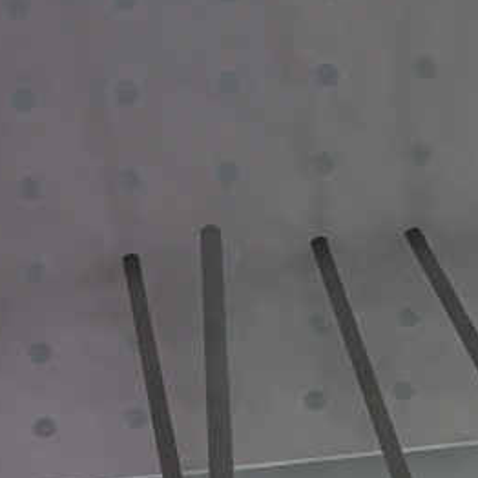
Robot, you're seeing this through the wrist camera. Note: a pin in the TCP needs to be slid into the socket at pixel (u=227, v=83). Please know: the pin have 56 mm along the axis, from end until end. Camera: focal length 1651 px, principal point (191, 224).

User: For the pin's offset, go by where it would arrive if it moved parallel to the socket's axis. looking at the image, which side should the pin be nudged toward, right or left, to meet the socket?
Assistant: right
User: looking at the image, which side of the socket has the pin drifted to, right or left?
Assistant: left
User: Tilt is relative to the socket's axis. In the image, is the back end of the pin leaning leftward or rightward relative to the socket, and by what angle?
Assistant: Leftward, 10°
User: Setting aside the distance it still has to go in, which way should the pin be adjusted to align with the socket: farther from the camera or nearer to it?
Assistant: Farther
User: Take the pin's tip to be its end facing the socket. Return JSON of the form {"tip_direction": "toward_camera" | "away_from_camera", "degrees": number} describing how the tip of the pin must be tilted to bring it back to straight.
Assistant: {"tip_direction": "away_from_camera", "degrees": 11}
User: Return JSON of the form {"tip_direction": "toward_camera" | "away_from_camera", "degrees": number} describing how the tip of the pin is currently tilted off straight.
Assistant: {"tip_direction": "toward_camera", "degrees": 11}
